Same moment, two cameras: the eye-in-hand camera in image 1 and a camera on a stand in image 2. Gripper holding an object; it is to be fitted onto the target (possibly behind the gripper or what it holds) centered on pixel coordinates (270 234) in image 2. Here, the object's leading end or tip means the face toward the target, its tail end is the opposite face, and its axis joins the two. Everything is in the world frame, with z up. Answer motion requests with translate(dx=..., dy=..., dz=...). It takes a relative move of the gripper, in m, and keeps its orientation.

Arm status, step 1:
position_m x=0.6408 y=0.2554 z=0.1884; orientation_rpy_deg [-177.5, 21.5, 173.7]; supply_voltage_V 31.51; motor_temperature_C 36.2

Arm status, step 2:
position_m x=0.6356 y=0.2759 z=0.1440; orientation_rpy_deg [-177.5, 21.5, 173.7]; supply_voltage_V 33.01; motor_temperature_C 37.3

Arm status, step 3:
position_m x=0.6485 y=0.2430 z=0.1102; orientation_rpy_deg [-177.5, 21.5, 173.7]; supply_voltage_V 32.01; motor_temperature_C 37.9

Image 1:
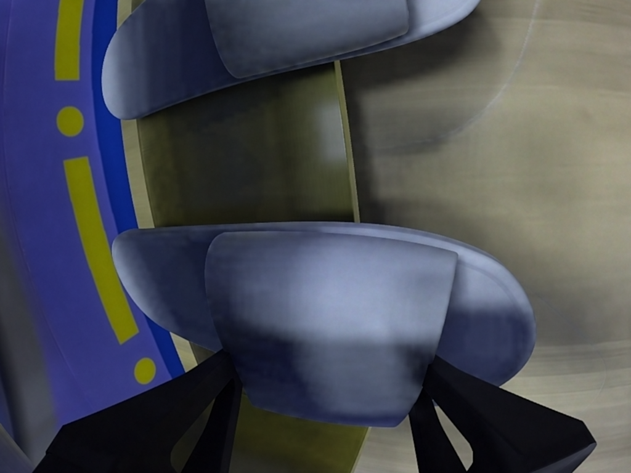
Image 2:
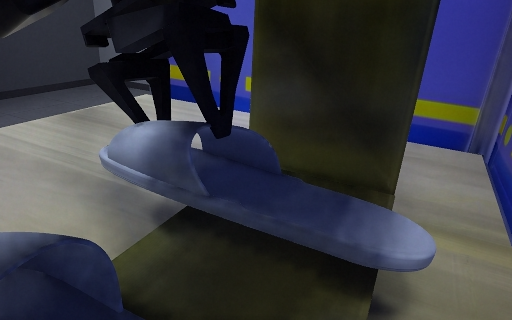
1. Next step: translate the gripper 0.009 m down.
translate(dx=0.0000, dy=0.0000, dz=-0.0090)
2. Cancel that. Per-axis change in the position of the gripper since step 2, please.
x=0.0129 y=-0.0329 z=-0.0338
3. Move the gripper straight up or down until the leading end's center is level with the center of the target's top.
translate(dx=0.0000, dy=0.0000, dz=-0.0187)
